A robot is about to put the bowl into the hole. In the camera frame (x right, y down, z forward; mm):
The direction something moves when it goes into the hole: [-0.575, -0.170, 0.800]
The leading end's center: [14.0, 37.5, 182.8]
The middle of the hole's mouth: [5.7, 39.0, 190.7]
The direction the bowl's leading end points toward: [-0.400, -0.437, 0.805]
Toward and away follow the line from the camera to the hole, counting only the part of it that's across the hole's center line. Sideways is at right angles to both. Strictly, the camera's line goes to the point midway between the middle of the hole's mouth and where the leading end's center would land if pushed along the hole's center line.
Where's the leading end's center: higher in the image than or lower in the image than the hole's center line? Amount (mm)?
higher, 4.0 mm

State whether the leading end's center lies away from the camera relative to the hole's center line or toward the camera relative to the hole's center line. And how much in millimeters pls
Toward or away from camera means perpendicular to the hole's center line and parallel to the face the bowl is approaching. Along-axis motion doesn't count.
away, 0.3 mm

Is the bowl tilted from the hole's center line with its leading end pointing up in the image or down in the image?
up
